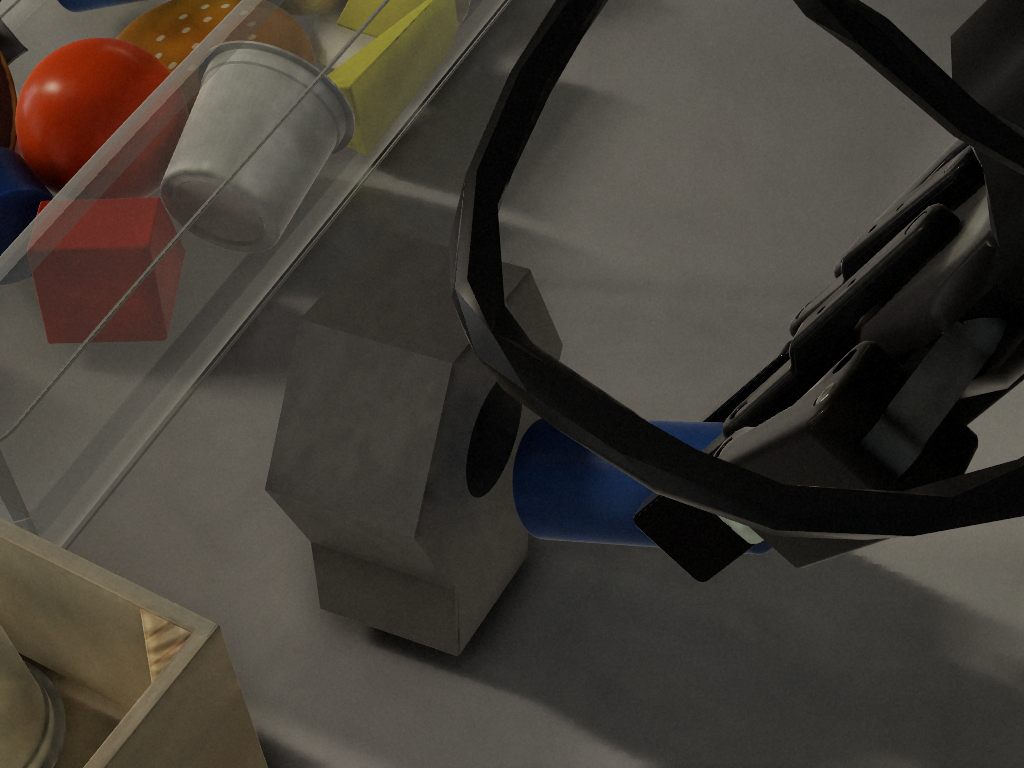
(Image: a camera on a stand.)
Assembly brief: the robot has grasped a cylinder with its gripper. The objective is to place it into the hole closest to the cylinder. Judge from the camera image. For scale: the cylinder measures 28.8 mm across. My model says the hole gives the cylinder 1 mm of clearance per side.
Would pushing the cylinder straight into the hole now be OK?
Not yet. Swing the cylinder's rear end 12° toward the bottom of the picture and 13° further from the camera, pivoting on its leading end. Shift the cylinder 6.3 mm toward the top of the picture and 2.8 mm nearer to the camera. Then guide it straight in.
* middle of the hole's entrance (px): [494, 435]
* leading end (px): [542, 477]
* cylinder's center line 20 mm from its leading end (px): [617, 481]
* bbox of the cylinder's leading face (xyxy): [510, 416, 572, 539]
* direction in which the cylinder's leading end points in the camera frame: [-0.85, -0.02, 0.52]
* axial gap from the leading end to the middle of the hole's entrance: 13.4 mm
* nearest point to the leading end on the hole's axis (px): [546, 450]
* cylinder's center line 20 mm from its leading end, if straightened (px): [620, 501]
